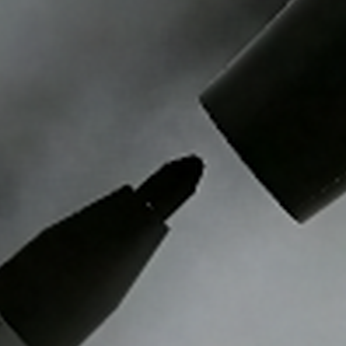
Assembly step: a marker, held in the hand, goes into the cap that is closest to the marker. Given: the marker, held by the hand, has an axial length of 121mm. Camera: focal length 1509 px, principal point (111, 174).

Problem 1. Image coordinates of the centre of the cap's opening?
(250, 159)
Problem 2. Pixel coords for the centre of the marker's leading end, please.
(201, 158)
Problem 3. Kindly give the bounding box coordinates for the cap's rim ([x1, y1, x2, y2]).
[204, 102, 296, 215]
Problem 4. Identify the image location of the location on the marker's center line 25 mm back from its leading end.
(7, 336)
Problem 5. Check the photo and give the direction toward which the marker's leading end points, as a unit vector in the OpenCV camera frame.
[0.74, -0.67, 0.03]
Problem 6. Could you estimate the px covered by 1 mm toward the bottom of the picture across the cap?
10.8
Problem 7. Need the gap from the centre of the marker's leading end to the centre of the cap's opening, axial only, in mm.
3.9 mm
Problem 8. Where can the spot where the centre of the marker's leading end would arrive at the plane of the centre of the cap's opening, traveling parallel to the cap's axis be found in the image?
(233, 132)
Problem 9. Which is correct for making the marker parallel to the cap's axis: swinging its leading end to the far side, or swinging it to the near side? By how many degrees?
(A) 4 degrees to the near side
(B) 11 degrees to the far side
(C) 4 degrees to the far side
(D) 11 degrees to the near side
D
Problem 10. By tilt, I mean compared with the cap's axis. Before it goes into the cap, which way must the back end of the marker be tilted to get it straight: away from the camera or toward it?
The back end must be tilted 11° away from the camera.
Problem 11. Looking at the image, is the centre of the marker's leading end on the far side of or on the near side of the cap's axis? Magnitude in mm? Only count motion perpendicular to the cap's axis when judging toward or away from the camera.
Can't tell exactly from this view: somewhere between 7.0 mm to the near side and 10.0 mm to the far side. I'd look again from closer, or from another side.
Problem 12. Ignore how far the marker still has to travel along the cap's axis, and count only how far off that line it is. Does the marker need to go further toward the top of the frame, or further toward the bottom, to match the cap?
Further toward the bottom
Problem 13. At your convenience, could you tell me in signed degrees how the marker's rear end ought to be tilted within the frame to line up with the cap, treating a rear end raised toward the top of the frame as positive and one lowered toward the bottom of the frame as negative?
+4°
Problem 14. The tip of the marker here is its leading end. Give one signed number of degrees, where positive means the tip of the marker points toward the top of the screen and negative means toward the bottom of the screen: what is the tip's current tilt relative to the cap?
4
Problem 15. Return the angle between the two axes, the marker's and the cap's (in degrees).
12 degrees
